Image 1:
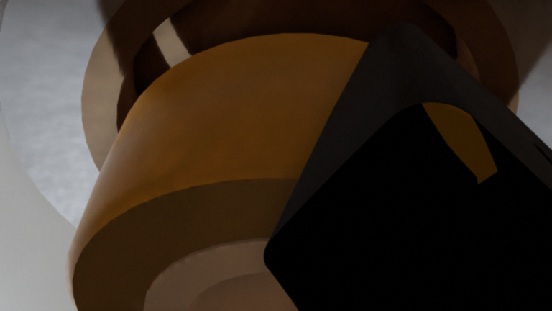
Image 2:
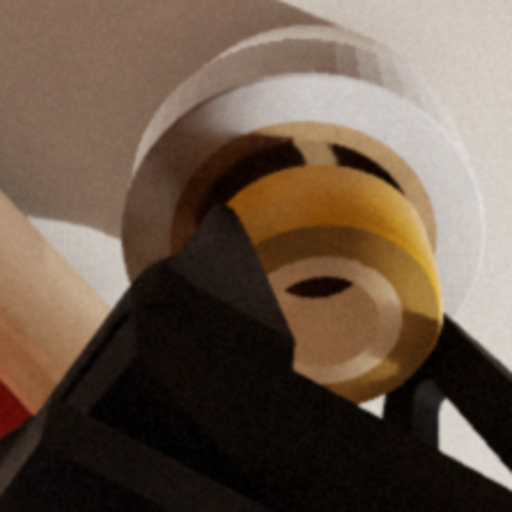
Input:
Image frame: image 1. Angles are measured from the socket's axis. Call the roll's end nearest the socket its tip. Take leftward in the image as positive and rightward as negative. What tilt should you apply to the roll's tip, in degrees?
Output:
6°
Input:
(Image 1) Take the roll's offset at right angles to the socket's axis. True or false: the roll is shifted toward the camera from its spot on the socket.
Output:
False
